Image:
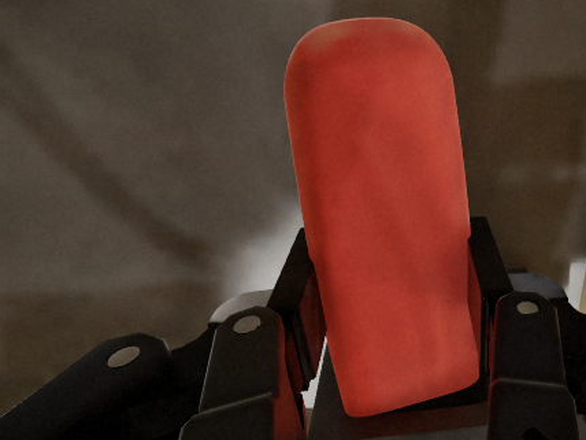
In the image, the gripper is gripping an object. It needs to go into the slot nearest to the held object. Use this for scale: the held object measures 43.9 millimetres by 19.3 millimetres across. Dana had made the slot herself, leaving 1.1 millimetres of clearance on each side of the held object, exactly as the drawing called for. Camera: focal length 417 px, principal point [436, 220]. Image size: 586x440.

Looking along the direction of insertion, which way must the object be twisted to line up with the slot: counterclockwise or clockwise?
clockwise
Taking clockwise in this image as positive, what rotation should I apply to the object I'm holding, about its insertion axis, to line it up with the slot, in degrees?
+11°
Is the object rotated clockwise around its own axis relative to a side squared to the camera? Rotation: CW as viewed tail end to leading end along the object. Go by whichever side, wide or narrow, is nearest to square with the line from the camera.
No
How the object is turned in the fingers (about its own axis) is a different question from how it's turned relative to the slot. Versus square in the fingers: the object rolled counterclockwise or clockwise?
Counterclockwise
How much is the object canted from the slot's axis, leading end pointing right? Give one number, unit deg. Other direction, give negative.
1
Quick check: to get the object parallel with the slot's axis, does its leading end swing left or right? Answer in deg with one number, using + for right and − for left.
-1
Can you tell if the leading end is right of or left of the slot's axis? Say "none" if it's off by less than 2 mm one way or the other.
Left
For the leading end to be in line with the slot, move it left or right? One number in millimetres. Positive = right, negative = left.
4.4
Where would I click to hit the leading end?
[410, 379]
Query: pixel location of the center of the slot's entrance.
[424, 381]
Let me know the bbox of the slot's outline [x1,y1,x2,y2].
[352, 352, 496, 414]
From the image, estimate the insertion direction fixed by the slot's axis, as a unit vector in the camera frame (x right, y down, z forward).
[0.05, 0.88, 0.48]
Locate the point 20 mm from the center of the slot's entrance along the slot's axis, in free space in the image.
[420, 335]
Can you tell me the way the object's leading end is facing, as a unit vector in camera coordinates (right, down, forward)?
[0.07, 0.88, 0.47]
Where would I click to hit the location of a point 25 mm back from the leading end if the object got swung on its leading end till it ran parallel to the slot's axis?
[403, 321]
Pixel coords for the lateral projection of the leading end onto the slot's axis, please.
[424, 379]
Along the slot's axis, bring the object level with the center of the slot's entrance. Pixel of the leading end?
[410, 382]
